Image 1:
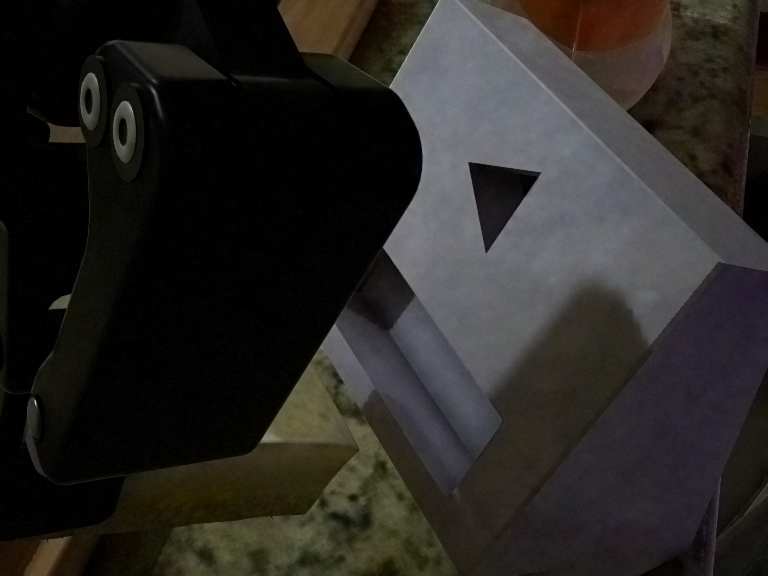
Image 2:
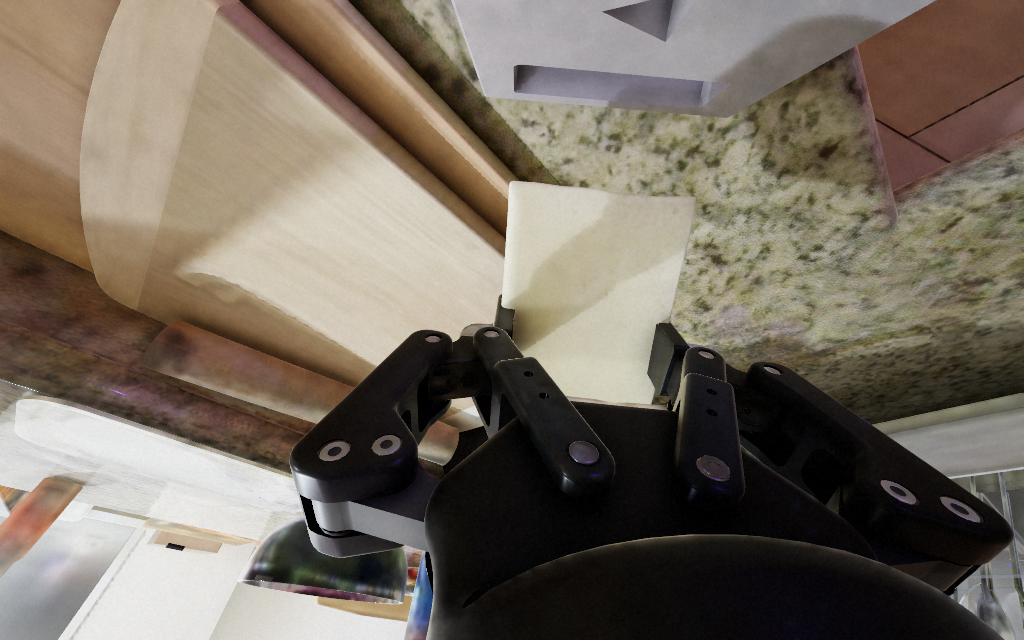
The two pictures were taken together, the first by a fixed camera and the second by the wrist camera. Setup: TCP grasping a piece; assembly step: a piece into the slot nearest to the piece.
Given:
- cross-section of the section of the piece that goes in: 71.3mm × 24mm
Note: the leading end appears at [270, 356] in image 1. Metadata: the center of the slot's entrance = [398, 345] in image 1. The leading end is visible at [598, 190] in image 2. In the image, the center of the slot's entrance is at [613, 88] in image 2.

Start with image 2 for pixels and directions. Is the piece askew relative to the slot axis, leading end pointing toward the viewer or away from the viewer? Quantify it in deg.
1° toward
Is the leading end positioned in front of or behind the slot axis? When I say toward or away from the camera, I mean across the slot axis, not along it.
behind
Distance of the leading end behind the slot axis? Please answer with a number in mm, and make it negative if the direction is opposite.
+5
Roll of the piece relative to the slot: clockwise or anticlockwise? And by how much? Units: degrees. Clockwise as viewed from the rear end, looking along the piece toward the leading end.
1° clockwise
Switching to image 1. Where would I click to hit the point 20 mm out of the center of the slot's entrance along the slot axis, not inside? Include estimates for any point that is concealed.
[332, 340]
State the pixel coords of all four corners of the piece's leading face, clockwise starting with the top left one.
[233, 216], [365, 441], [312, 517], [195, 289]
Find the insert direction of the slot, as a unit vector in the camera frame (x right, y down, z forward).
[0.75, 0.09, 0.65]
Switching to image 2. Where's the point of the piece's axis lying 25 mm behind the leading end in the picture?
[589, 254]
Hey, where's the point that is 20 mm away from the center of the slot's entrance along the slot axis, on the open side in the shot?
[604, 148]
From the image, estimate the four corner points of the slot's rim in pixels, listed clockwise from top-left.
[511, 63], [735, 82], [698, 108], [514, 92]
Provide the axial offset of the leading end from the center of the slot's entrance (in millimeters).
34
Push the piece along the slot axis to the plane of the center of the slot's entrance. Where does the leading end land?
[612, 93]
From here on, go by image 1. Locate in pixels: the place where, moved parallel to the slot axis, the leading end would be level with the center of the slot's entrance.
[389, 362]
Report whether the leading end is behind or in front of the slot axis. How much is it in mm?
3 mm behind
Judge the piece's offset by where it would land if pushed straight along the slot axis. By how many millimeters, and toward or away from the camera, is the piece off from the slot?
3 mm away from the camera.
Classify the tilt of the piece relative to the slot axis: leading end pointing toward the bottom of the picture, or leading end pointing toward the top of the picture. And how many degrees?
1° up
